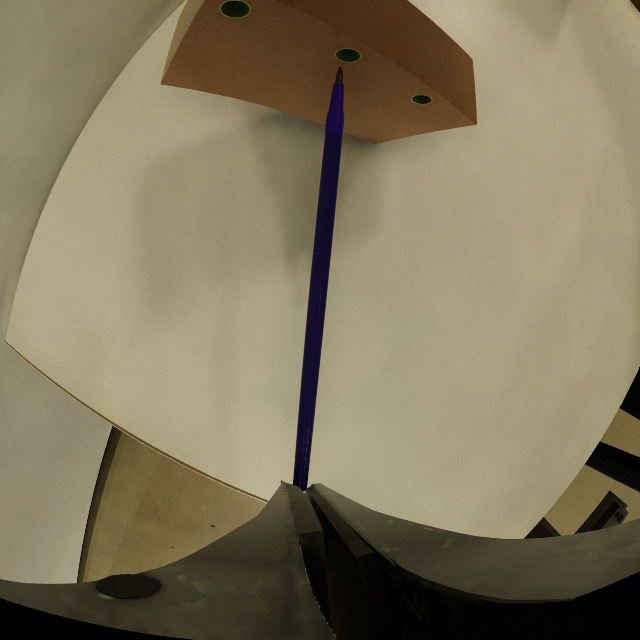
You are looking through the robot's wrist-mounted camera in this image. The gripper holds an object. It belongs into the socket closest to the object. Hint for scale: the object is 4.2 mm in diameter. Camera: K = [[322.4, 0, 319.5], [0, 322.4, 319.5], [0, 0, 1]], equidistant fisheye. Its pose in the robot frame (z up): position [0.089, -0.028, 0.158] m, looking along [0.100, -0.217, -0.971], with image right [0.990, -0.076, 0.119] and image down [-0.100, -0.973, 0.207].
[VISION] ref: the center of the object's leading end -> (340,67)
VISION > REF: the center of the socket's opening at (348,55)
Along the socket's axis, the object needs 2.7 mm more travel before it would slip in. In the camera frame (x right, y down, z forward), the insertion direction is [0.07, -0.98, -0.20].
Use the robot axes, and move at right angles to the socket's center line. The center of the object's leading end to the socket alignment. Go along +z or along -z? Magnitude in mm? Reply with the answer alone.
2.2 mm +z

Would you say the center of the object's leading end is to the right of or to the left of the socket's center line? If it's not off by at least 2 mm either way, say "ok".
ok

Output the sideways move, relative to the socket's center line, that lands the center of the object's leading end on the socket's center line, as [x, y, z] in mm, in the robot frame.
[1.2, -0.2, 2.2]

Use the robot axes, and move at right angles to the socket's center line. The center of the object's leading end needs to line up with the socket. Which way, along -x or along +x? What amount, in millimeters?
1.2 mm +x

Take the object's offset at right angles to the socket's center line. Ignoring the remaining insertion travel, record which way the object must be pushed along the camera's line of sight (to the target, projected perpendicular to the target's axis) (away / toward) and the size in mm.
Toward, 1.9 mm

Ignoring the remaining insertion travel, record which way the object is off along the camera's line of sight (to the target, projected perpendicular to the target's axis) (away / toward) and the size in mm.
Away, 1.9 mm

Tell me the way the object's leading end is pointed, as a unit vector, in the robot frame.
[0.17, 0.99, 0.00]

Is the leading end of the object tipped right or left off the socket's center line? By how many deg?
1.3° right

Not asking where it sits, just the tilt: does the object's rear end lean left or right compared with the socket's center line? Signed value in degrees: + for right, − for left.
-1.3
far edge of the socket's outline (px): (347,61)
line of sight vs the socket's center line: 54.3°
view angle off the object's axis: 56.6°
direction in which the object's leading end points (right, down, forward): [0.10, -0.97, -0.20]
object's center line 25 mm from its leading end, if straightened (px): (333,159)
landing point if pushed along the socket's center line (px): (341,59)
